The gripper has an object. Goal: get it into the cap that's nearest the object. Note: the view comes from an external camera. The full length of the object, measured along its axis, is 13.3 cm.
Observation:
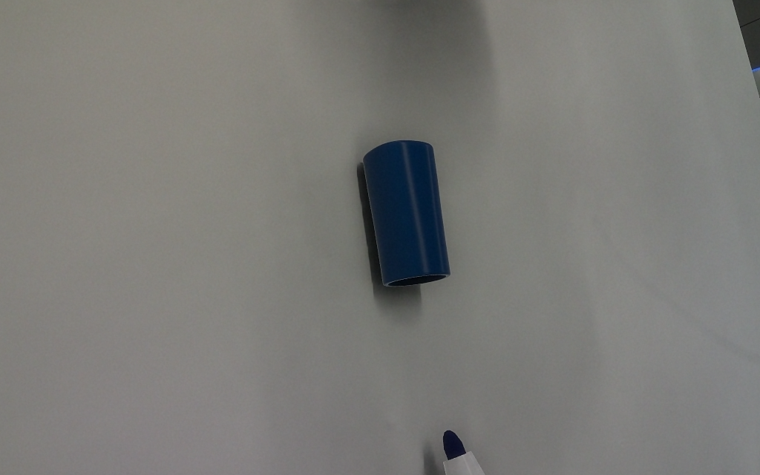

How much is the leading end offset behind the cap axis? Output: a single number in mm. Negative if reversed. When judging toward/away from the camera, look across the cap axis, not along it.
+0.9
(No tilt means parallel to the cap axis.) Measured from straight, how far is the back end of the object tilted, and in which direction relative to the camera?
6.8°, toward the camera
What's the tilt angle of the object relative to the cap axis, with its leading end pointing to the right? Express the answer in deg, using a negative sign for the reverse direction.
-13.3
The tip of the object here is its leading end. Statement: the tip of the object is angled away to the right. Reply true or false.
false
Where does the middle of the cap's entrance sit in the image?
[416, 280]
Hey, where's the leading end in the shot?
[446, 430]
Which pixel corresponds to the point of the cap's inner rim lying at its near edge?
[416, 277]
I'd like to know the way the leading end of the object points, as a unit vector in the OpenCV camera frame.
[-0.35, -0.88, 0.32]
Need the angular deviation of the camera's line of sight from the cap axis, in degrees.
83.1
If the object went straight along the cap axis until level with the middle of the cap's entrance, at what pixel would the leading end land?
[423, 280]
